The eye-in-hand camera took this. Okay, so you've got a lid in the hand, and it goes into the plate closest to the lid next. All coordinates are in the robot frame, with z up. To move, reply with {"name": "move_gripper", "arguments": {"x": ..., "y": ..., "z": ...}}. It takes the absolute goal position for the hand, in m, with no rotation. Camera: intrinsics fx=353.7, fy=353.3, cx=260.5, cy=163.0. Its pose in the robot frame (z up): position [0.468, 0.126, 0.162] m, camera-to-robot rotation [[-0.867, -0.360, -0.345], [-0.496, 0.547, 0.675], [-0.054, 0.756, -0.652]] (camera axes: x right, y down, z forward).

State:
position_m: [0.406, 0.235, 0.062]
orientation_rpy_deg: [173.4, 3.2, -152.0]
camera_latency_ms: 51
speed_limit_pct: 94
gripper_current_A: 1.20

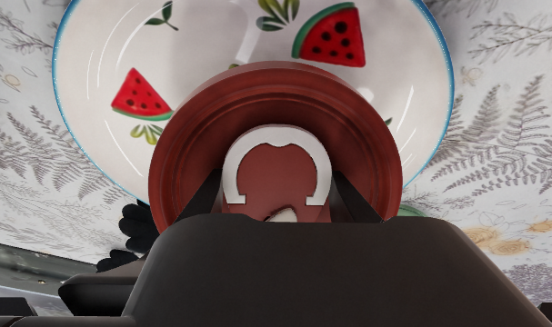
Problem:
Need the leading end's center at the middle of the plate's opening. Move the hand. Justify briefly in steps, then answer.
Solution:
Now at [0.406, 0.235, 0.062]
Move by [0.012, 0.006, -0.028]
x: 0.406 + 0.012 = 0.418
y: 0.235 + 0.006 = 0.241
z: 0.062 - 0.028 = 0.034
Answer: {"name": "move_gripper", "arguments": {"x": 0.418, "y": 0.241, "z": 0.034}}
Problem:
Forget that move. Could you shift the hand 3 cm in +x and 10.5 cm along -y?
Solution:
{"name": "move_gripper", "arguments": {"x": 0.436, "y": 0.130, "z": 0.062}}
